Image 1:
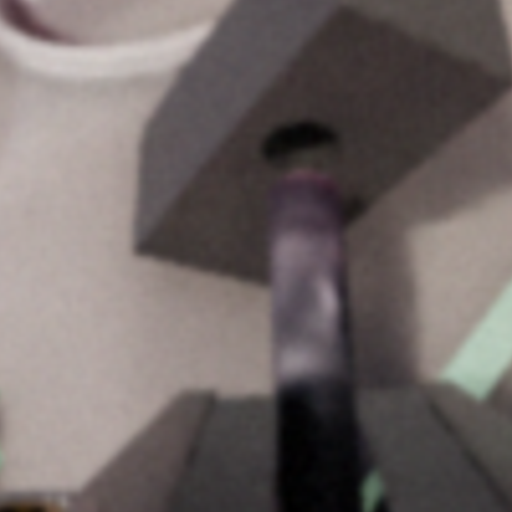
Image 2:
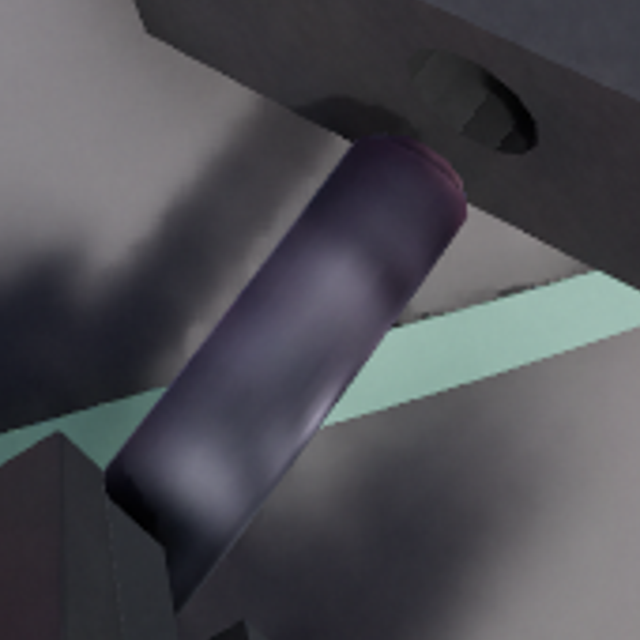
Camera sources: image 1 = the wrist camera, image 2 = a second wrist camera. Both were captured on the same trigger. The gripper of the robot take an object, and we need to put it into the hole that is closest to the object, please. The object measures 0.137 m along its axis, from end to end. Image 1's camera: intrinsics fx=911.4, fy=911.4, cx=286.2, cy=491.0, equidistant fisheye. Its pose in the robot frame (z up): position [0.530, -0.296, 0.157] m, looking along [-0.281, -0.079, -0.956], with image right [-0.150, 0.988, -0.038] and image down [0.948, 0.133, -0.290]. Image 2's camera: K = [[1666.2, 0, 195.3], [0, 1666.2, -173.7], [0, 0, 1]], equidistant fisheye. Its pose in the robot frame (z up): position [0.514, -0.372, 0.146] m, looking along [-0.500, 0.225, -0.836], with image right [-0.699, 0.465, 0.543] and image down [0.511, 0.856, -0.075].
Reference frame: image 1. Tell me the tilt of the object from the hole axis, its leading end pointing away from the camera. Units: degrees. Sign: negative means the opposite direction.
1.0

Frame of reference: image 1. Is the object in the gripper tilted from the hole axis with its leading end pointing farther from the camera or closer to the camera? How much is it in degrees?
Farther, 1.0°

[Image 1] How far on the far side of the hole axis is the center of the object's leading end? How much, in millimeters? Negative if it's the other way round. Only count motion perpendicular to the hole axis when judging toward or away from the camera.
0.2

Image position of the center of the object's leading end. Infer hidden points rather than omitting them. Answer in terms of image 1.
[304, 186]

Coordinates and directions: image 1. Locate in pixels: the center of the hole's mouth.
[303, 149]

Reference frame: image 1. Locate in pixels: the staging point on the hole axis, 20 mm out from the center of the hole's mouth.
[306, 257]

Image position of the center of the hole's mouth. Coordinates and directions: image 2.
[471, 102]

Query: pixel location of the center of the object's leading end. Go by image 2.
[422, 165]

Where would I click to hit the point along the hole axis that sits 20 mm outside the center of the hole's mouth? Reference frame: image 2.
[330, 287]

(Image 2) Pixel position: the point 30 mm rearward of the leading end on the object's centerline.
[200, 459]

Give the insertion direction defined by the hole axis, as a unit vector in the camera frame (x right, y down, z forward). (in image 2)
[0.61, -0.65, 0.46]

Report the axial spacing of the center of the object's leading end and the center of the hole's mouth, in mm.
7.1 mm

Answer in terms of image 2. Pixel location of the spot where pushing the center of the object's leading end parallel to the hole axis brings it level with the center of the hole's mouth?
[470, 102]

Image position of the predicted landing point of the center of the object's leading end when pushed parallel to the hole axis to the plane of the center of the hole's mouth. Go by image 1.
[303, 149]
